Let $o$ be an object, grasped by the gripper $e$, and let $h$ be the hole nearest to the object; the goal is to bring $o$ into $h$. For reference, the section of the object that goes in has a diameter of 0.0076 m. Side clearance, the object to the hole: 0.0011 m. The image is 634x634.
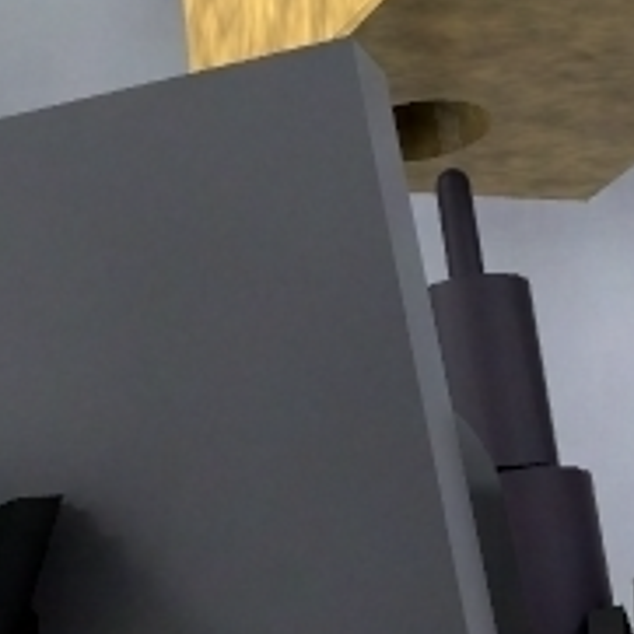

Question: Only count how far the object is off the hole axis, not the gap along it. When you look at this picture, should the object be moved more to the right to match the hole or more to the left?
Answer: left

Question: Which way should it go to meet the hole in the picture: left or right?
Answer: Left
